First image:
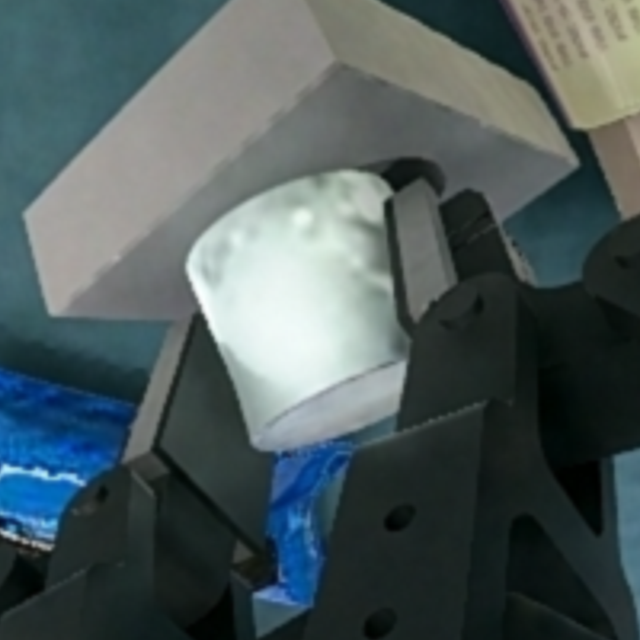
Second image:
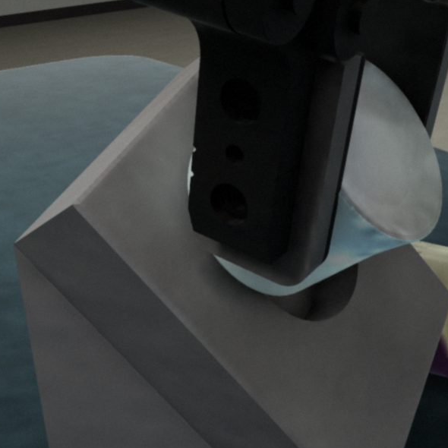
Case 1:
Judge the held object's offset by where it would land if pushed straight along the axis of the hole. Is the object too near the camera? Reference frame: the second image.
Yes

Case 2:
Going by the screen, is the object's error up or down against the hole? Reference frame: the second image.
The error is up on the screen.

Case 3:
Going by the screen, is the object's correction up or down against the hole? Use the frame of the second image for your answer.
The correction is down on the screen.
